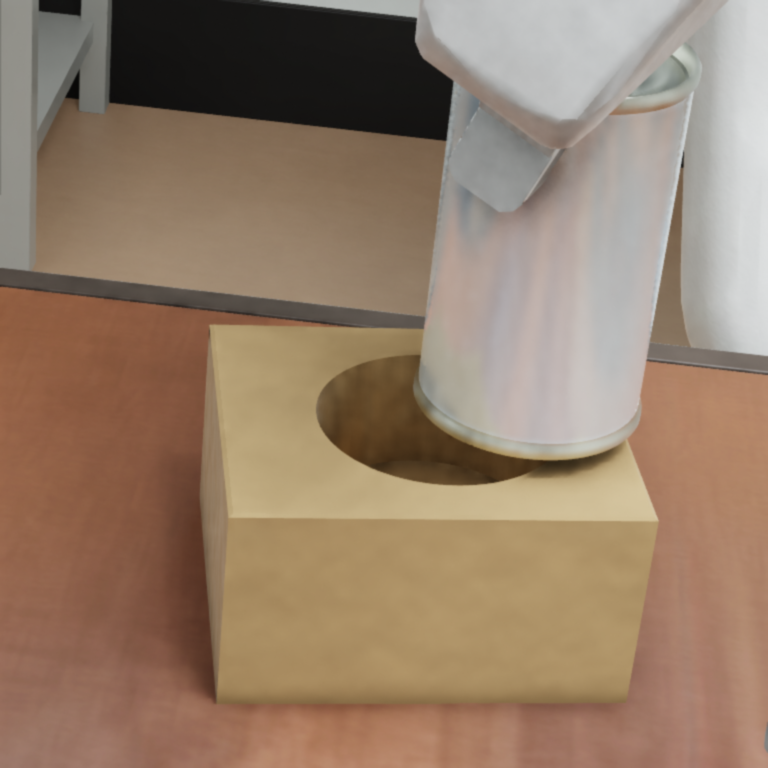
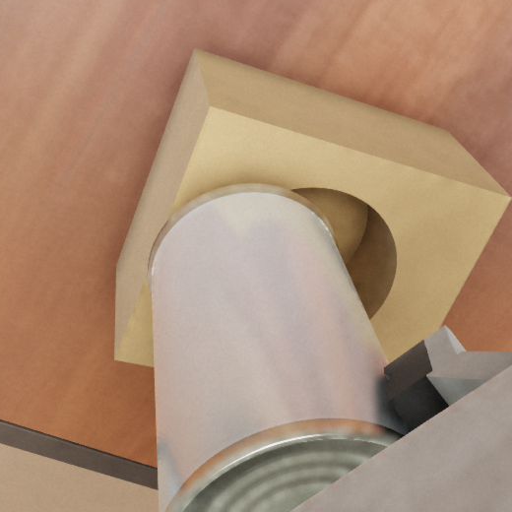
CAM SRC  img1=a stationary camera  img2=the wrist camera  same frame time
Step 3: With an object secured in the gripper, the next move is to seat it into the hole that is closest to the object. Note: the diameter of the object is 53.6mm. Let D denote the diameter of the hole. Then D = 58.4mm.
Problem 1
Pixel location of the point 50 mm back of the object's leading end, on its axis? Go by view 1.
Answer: (554, 209)
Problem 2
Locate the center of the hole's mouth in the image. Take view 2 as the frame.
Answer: (301, 275)
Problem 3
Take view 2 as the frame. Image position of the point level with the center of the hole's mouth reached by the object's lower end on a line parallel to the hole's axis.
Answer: (241, 255)
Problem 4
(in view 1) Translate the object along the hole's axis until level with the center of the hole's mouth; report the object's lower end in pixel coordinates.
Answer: (523, 422)
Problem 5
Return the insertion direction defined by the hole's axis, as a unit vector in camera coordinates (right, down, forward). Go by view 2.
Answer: [-0.18, -0.42, 0.89]
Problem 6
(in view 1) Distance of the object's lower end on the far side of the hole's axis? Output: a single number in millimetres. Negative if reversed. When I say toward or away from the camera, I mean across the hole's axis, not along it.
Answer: 2.7
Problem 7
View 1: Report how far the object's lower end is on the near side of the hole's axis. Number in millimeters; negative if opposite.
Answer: -2.7
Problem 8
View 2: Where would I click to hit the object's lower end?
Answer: (244, 267)
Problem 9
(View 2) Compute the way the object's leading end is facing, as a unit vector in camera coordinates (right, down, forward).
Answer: [-0.17, -0.43, 0.89]
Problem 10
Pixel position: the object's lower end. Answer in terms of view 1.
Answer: (526, 400)
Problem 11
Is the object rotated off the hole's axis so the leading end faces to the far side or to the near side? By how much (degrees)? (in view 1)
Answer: Near side, 0.5°
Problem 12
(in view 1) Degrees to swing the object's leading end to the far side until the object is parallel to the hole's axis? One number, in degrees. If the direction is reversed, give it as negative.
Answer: 0.5
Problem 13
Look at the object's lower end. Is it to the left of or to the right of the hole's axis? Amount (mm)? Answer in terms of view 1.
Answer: Right, 19.7 mm
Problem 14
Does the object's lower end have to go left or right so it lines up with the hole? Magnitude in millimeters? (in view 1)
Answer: Left, 19.7 mm
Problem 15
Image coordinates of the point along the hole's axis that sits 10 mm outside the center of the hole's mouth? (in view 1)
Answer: (444, 380)
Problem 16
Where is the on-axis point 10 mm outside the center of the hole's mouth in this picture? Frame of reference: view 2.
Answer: (309, 295)
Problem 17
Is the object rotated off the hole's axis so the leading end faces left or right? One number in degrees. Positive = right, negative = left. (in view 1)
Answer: -0.4
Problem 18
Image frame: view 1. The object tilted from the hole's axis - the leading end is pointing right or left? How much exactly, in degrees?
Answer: Left, 0.4°
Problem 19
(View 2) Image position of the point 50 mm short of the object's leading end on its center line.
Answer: (273, 393)
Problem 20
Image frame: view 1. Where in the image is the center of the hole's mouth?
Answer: (439, 417)
